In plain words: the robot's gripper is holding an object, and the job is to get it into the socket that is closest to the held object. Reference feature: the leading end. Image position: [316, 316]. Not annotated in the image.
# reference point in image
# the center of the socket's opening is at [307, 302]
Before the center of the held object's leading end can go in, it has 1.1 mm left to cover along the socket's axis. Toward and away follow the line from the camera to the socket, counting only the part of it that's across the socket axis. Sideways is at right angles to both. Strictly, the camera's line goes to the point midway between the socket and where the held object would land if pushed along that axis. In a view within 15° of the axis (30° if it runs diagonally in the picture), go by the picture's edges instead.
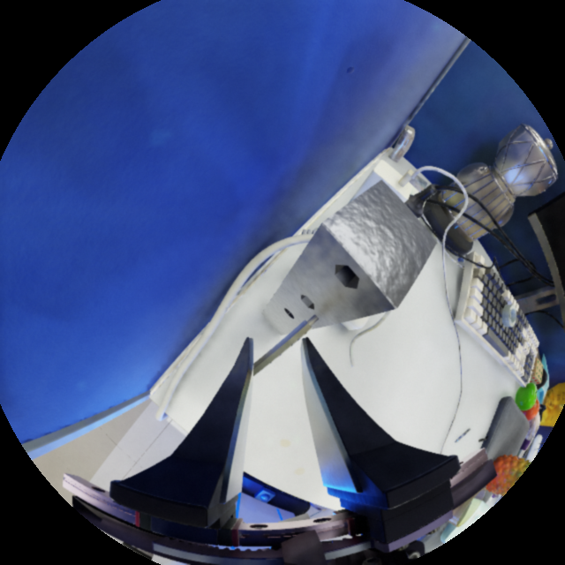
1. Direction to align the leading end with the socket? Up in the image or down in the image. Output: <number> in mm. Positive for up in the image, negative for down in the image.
7.8
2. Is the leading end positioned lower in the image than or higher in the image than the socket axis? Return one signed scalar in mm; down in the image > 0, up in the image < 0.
7.8
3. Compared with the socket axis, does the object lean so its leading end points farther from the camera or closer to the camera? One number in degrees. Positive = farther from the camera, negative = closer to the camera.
-18.0
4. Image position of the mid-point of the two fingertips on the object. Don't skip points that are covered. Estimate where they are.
[274, 341]
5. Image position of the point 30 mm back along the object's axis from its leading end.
[268, 358]
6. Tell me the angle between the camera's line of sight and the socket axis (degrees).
69.7°
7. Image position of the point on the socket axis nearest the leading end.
[305, 303]
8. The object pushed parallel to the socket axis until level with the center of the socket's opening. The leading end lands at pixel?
[318, 315]
